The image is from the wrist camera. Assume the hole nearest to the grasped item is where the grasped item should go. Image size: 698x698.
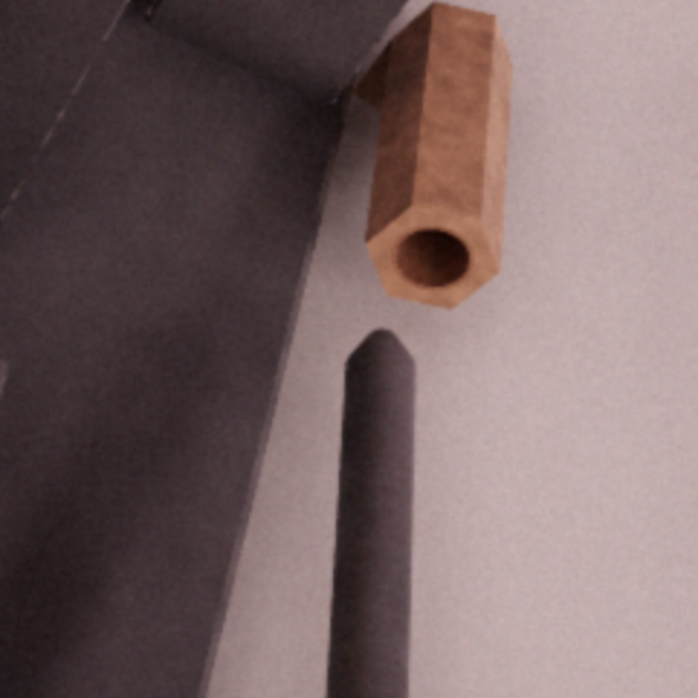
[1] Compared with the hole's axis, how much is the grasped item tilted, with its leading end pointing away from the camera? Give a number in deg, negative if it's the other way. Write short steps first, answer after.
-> If it were straight, the grasped item would be seen about 40° from end-on
It's seen about 41° from end-on
Its rear end leans 41 - 40 = 1° away from the camera, so its leading end points toward the camera
Answer: -1
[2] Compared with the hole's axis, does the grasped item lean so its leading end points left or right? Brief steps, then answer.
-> Leading end at (382, 338)
30 mm back along its center line: (371, 599)
If it were straight, that would be at (352, 594)
The difference has a component of 19.0 px right
At about 13.3 px/mm, that's 19.0 / 13.3 = 1.4 mm
Its rear end leans asin(1.4 / 30) = 3° that way, so its leading end points left
Answer: left
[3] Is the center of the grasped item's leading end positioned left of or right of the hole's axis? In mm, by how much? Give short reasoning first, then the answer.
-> Leading end at (382, 338), hole at (432, 258)
Gap along the axis ≈ 13.8 mm
Pushed straight in, it lands at (393, 238)
Its miss has a component of 40.8 px left
Scale that way ≈ 11.17 px/mm
Offset = 40.8 / 11.17 = 3.7 mm
Answer: 3.7 mm left
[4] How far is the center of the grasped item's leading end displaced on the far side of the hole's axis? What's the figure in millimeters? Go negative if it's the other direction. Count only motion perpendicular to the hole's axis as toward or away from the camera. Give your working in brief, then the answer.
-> Leading end at (382, 338), hole at (432, 258)
Gap along the axis ≈ 13.8 mm
Pushed straight in, it lands at (393, 238)
Its miss has a component of 15.5 px toward the camera
Scale that way ≈ 8.79 px/mm
Offset = 15.5 / 8.79 = 1.8 mm
Answer: -1.8
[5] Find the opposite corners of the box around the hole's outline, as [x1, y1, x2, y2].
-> [396, 229, 469, 287]
